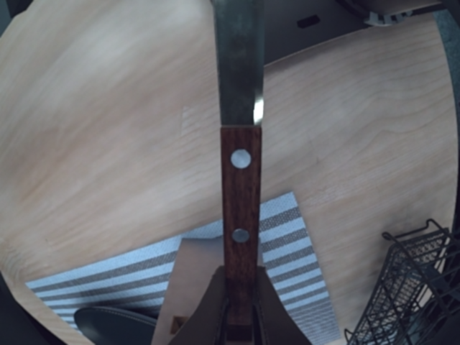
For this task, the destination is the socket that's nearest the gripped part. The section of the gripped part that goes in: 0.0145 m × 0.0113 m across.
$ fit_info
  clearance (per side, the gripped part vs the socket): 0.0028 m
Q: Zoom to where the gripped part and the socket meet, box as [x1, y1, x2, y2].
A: [180, 235, 290, 345]
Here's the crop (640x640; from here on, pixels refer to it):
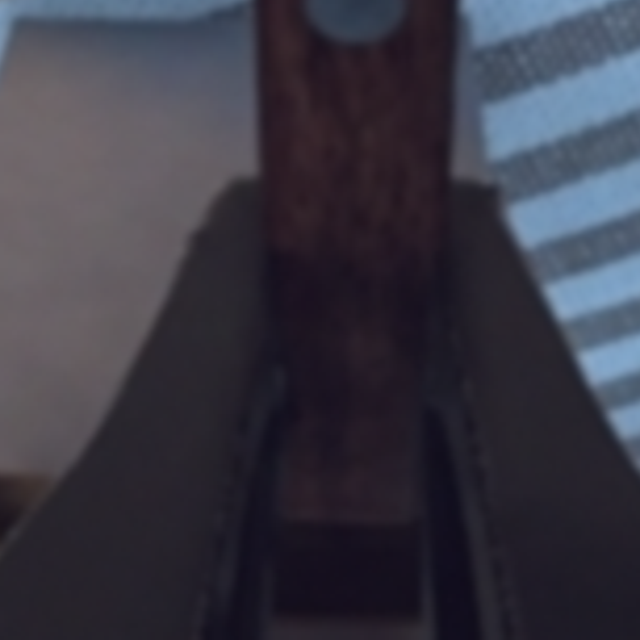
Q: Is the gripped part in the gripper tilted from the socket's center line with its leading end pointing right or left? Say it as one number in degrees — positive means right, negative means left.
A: -1
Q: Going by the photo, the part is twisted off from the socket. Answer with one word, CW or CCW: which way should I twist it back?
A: CCW
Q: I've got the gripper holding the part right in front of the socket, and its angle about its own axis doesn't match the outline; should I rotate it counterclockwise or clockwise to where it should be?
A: Rotate it 3° counterclockwise.
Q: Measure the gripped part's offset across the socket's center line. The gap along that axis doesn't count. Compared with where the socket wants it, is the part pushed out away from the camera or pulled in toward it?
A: Pushed out
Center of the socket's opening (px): [352, 541]
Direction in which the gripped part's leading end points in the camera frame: [0.02, 0.92, 0.40]
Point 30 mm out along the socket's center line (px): [349, 370]
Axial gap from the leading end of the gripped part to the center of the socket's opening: 0.74 cm
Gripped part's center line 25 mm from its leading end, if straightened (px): [348, 326]
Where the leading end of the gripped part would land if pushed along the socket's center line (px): [351, 517]
